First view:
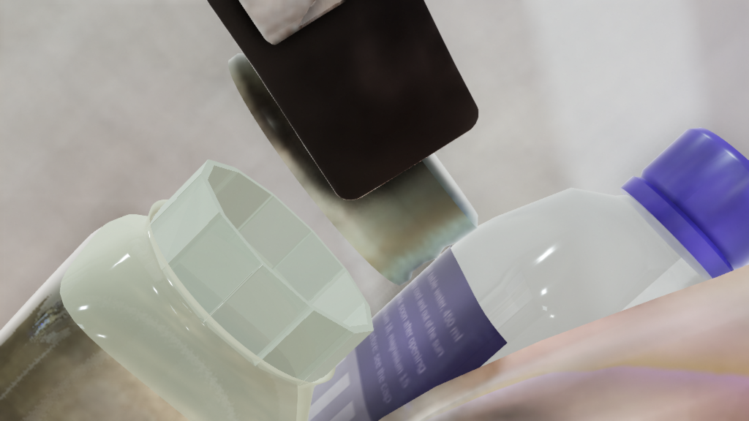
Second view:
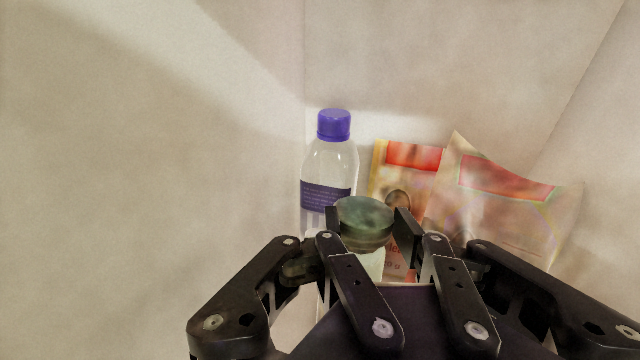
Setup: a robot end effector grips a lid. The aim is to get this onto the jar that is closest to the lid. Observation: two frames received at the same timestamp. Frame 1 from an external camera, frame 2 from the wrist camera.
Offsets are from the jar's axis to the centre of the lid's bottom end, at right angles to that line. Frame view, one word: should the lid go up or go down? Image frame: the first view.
down
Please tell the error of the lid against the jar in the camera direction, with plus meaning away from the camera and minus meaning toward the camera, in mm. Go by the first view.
-2 mm
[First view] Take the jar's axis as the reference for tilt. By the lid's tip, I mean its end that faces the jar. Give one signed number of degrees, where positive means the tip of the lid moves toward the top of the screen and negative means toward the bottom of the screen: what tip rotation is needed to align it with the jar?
-7.5
